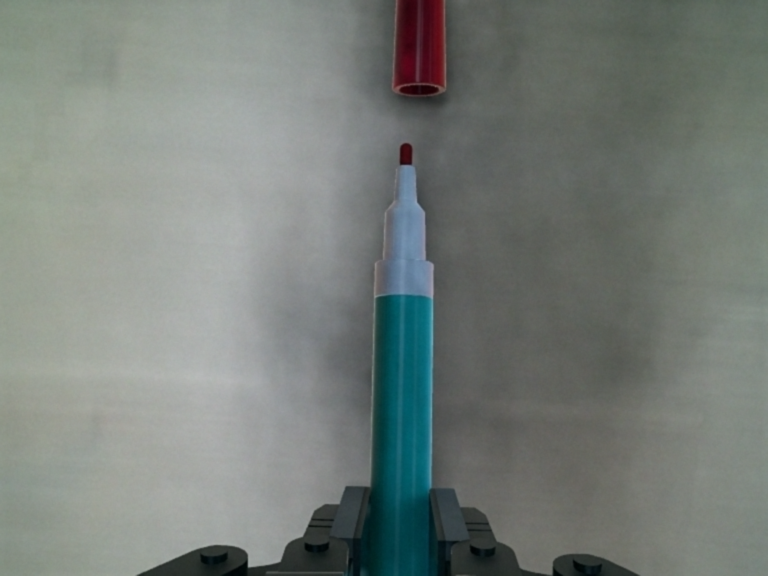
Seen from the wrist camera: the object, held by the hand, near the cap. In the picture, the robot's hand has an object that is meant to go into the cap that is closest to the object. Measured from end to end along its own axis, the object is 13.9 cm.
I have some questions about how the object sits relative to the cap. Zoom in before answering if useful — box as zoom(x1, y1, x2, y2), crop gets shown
zoom(200, 0, 510, 310)
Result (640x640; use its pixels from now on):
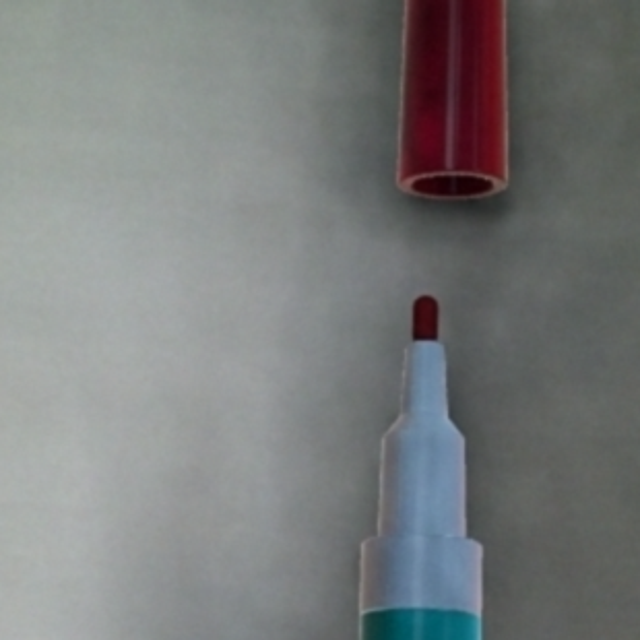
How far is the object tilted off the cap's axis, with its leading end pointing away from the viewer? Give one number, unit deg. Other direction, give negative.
12
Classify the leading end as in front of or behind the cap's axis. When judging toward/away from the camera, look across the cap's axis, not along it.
In front
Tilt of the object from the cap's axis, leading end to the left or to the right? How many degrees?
0 deg
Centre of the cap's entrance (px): [452, 185]
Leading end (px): [425, 296]
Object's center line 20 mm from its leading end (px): [423, 439]
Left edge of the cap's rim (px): [411, 185]
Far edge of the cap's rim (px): [451, 196]
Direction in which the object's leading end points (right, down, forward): [0.02, -0.99, 0.14]
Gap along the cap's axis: 0.0203 m
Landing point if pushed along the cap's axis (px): [428, 144]
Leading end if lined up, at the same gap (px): [450, 320]
